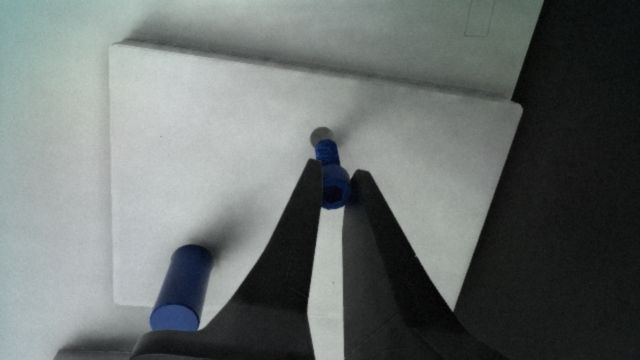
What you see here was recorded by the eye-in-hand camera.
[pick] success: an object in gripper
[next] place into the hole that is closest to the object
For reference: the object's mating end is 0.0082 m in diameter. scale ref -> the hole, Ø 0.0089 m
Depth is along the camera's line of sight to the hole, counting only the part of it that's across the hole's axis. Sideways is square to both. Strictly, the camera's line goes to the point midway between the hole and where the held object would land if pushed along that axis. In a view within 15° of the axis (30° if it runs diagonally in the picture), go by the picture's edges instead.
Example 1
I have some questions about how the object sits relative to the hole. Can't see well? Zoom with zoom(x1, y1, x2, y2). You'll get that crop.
zoom(260, 90, 360, 190)
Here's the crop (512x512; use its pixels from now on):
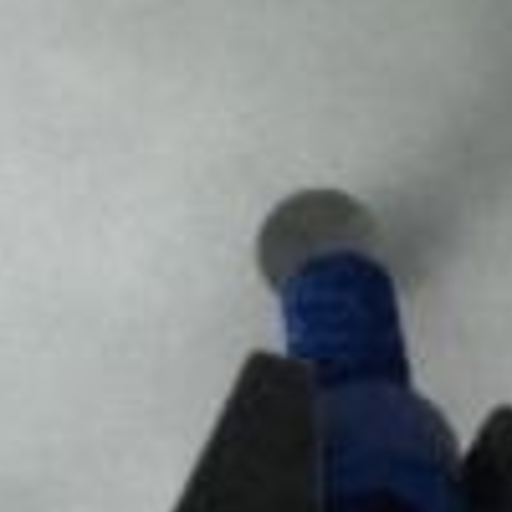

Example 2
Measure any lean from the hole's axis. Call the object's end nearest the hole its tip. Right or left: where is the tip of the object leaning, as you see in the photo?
right

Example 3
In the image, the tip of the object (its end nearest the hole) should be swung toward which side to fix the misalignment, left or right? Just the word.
left
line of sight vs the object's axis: 31°

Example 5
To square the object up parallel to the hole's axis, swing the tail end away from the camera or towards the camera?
towards

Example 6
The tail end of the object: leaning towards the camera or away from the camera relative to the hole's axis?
away
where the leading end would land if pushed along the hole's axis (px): (334, 287)
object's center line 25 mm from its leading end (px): (366, 500)
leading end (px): (337, 296)
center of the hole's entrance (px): (320, 249)
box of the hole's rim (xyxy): [259, 189, 381, 307]

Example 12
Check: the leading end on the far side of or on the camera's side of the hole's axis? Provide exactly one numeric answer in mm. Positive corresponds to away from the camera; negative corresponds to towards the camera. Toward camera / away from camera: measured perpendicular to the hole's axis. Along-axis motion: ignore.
3.1

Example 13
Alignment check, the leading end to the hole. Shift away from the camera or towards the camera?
towards
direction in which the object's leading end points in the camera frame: [-0.06, -0.57, 0.82]
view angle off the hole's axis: 19°
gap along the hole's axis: 2.0 mm
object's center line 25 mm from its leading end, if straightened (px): (388, 426)
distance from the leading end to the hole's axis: 3.1 mm
